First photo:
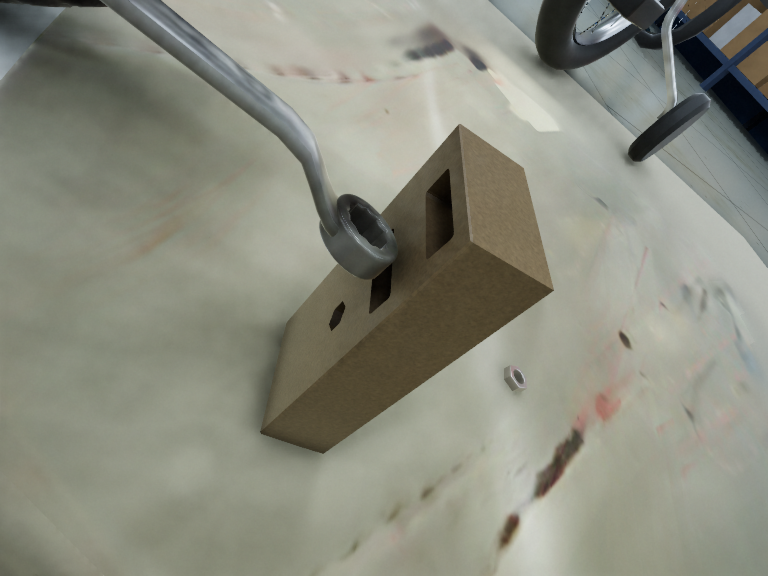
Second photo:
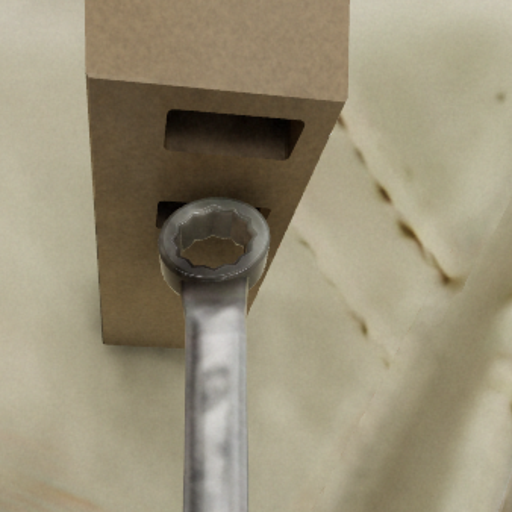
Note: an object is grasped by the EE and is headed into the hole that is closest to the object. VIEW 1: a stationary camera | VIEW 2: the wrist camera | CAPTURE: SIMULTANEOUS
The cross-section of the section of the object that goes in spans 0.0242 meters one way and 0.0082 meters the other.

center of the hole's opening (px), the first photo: (382, 269)
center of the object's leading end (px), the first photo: (388, 257)
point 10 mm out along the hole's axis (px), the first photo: (348, 252)
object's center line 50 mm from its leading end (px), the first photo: (211, 128)
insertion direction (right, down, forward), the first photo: [0.83, 0.42, 0.38]
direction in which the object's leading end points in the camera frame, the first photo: [0.74, 0.50, 0.45]
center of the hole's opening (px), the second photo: (212, 218)
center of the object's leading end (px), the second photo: (212, 210)
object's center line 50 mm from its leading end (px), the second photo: (213, 427)
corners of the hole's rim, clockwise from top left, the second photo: (158, 200), (271, 208), (260, 235), (155, 228)
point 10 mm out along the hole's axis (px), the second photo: (211, 264)
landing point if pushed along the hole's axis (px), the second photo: (212, 205)
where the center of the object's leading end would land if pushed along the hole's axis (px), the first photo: (391, 258)
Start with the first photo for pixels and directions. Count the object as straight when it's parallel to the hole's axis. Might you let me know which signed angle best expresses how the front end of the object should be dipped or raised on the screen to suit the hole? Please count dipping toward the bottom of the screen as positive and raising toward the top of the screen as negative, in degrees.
-7.1°
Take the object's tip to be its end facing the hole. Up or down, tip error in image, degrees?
Down 7.1°
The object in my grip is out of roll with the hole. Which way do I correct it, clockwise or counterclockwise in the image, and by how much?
Clockwise, by 11.0°.
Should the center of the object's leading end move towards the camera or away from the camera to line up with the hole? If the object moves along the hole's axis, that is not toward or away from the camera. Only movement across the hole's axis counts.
away
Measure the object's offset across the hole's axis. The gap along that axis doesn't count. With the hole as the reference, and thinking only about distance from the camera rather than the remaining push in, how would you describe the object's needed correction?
Further from the camera
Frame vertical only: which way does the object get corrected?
Toward the bottom
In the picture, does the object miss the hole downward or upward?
It misses upward in the picture.
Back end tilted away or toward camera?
toward
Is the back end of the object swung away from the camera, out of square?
No
